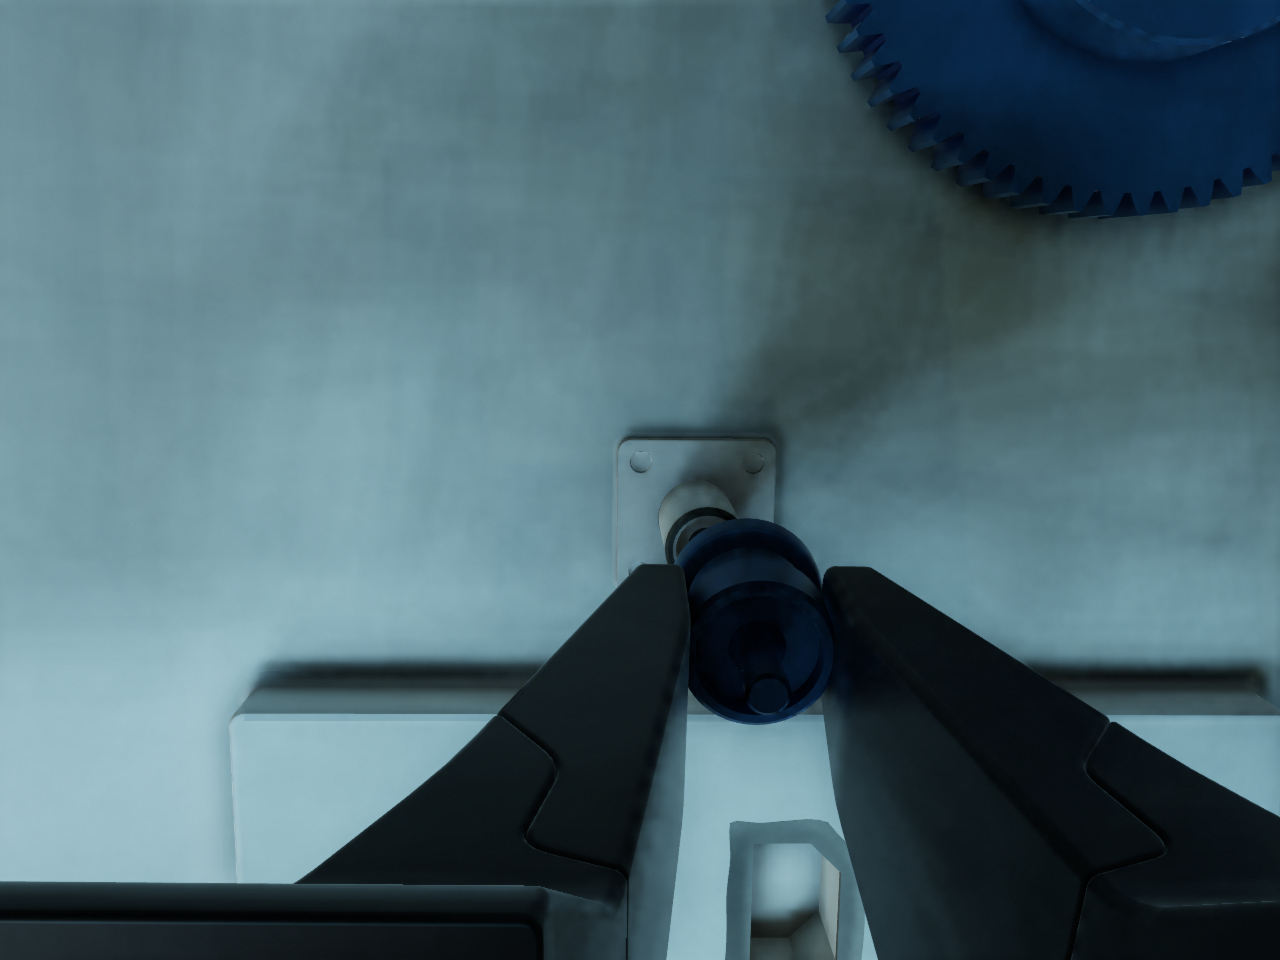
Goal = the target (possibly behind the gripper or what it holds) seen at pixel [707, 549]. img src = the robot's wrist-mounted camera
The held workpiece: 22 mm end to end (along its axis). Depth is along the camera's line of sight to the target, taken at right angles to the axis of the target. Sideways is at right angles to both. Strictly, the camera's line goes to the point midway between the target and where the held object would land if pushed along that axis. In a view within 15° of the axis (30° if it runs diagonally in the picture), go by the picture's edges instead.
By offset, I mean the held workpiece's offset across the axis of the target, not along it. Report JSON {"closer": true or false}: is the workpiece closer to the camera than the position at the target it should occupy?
{"closer": false}

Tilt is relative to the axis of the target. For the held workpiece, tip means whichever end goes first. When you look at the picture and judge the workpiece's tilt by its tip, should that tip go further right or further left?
The tip should go further left.

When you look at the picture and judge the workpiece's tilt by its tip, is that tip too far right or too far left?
The tip is too far right.

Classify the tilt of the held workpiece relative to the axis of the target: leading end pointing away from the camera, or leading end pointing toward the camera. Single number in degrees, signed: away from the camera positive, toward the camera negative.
-6.0

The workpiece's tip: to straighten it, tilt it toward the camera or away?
Away, by 6.0°.

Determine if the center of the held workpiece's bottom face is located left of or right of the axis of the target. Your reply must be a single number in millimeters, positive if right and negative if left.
1.9

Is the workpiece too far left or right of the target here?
right
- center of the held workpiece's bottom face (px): [743, 588]
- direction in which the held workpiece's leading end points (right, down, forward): [-0.01, -0.30, 0.95]

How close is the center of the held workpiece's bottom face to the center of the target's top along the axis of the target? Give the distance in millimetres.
Can't tell exactly from nearly end-on: about 0 to 11 mm. A look from the side would help.
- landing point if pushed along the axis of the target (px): [741, 581]
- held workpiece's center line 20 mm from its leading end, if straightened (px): [772, 654]
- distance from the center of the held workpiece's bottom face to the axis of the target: 4.7 mm
